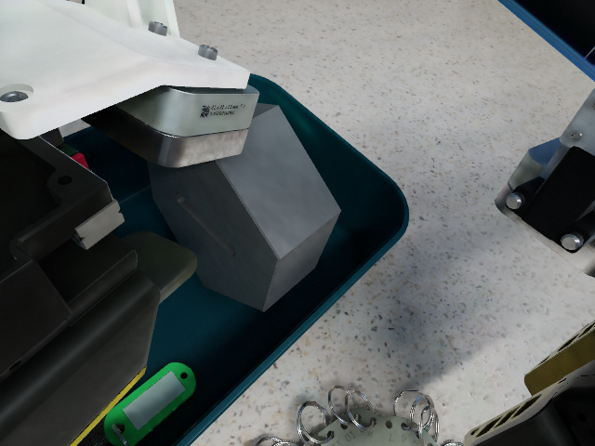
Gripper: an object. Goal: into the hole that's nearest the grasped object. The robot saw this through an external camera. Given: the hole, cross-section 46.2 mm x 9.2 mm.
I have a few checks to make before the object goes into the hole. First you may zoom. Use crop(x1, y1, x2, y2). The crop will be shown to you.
crop(110, 170, 250, 310)
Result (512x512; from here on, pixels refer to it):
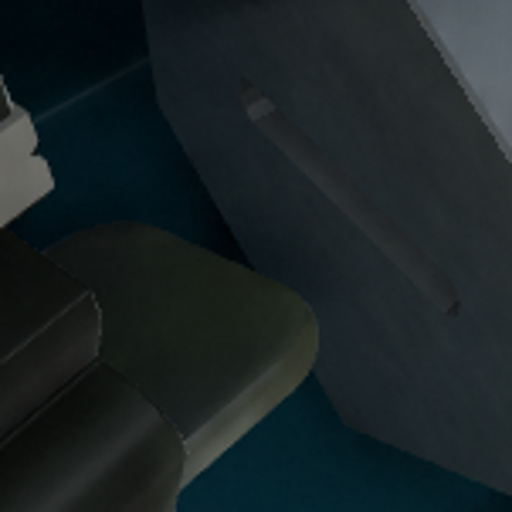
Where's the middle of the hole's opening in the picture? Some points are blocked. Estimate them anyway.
(345,195)
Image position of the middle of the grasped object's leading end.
(228,267)
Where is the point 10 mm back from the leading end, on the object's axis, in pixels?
(168,313)
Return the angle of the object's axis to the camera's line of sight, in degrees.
65
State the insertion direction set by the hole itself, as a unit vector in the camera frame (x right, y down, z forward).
[0.68, -0.51, 0.53]
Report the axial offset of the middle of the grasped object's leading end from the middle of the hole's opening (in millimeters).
19
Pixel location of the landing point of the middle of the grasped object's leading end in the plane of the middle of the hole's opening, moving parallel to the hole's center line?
(344,193)
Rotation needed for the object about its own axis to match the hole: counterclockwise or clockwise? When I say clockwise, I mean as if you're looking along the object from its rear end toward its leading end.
clockwise
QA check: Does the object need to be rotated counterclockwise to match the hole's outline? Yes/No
No
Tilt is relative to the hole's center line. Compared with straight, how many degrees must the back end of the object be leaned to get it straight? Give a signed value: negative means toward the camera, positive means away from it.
+9°
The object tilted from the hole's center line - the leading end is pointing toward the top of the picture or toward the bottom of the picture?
up
